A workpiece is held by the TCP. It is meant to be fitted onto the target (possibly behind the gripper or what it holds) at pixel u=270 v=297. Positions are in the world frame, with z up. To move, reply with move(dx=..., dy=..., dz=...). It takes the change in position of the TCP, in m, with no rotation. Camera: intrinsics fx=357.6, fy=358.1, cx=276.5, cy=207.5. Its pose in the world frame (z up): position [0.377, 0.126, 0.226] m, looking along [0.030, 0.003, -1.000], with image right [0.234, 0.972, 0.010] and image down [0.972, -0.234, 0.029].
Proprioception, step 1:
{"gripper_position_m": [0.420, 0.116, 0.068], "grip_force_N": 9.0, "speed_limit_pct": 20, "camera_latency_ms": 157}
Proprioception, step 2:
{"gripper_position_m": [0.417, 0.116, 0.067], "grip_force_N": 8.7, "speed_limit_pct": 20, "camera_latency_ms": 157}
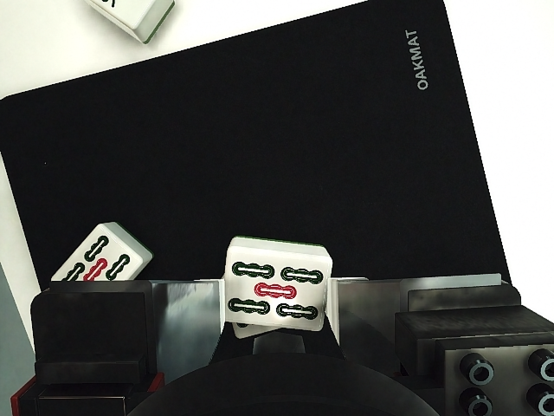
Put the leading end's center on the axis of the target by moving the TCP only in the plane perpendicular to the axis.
move(dx=0.013, dy=-0.006, dz=0.000)
